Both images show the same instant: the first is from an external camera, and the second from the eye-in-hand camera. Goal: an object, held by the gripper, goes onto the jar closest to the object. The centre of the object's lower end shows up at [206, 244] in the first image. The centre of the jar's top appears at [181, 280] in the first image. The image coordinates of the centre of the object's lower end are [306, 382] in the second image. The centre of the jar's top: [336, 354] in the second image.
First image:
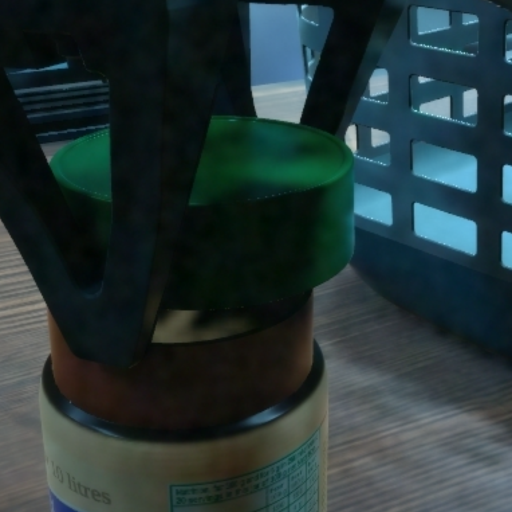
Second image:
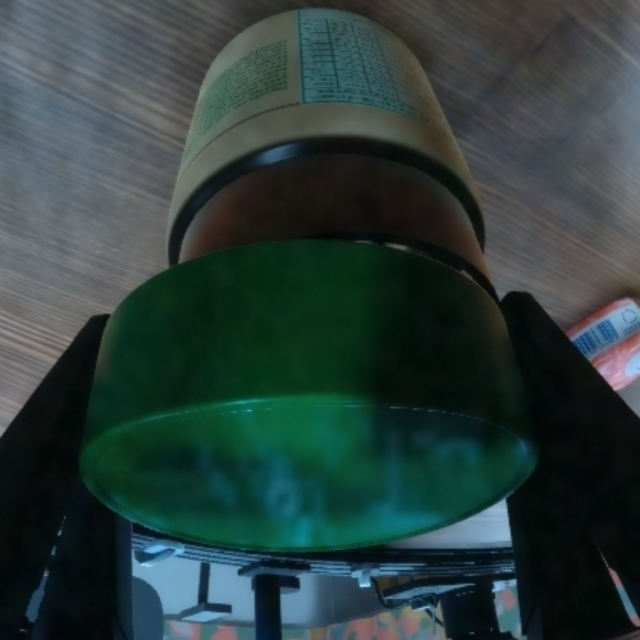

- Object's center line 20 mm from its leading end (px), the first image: [203, 158]
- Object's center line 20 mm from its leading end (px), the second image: [311, 497]
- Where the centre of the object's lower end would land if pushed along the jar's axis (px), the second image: [304, 345]
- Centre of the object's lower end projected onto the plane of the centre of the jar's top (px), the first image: [207, 274]
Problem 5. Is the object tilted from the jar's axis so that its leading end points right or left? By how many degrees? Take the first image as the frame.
0 deg
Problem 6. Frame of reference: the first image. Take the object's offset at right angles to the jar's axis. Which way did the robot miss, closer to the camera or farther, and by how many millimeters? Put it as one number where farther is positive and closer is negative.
+2.7 mm
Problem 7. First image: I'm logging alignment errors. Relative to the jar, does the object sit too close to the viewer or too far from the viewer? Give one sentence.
It sits too far from the viewer.
